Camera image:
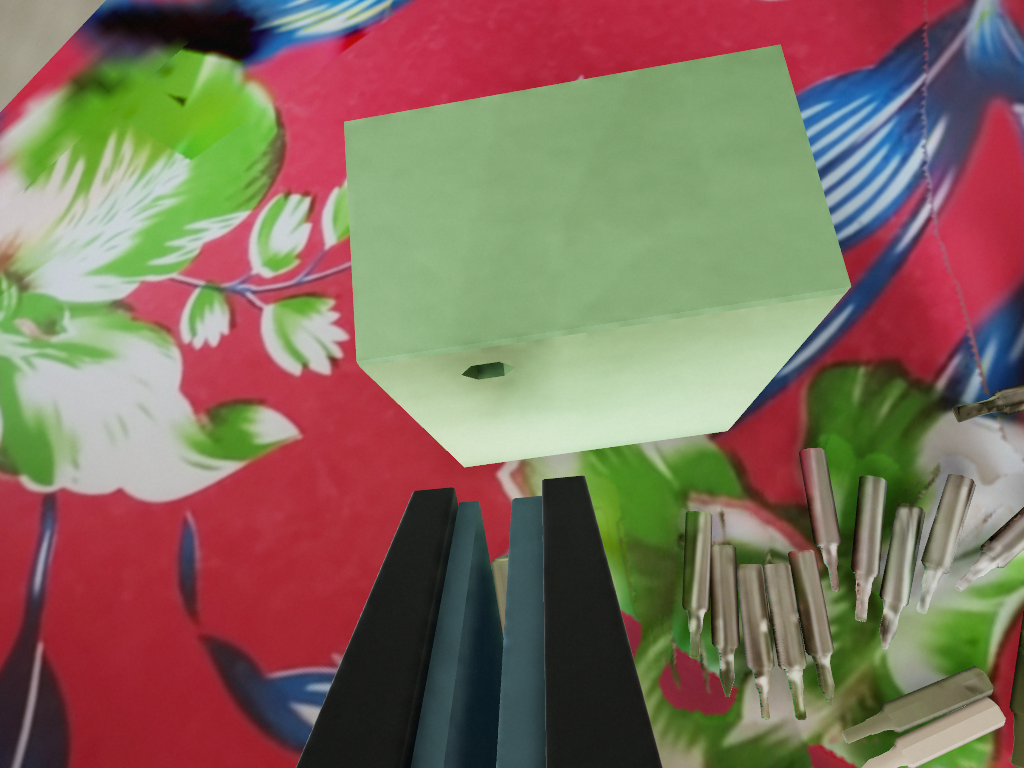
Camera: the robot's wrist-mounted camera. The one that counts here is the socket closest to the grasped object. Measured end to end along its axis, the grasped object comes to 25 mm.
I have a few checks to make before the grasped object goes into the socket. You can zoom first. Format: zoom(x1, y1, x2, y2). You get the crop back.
zoom(360, 330, 660, 630)
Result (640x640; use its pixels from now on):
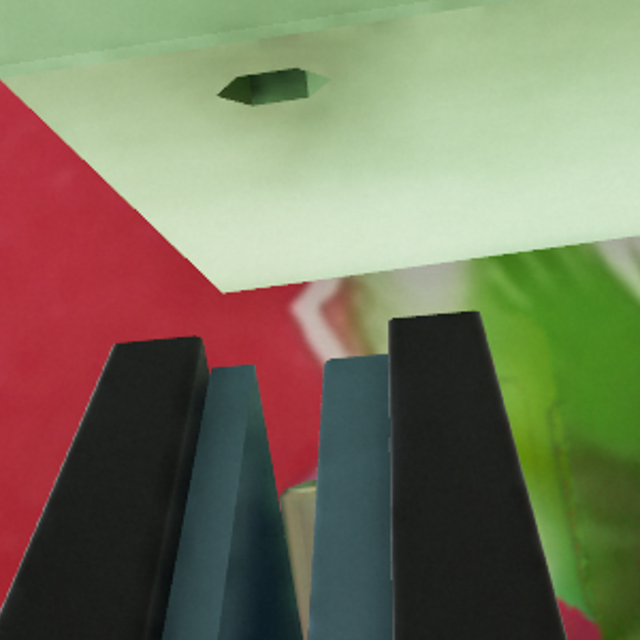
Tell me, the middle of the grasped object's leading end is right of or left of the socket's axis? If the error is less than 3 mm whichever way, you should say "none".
none
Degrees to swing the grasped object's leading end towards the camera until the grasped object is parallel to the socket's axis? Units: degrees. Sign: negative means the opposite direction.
-14
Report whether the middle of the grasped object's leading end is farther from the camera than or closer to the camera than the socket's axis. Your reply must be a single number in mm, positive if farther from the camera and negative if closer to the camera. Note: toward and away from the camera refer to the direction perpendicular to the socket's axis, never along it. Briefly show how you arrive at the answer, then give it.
Leading end at (322,484), socket at (273,87)
Gap along the axis ≈ 20.9 mm
Pushed straight in, it lands at (280,111)
Its miss has a component of 24.7 px farther from the camera
Scale that way ≈ 5.56 px/mm
Offset = 24.7 / 5.56 = 4.4 mm
=> 4.4
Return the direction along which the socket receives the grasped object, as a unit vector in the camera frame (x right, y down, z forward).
[-0.12, -0.95, 0.30]
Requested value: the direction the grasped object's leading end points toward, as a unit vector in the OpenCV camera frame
[-0.14, -0.99, 0.06]
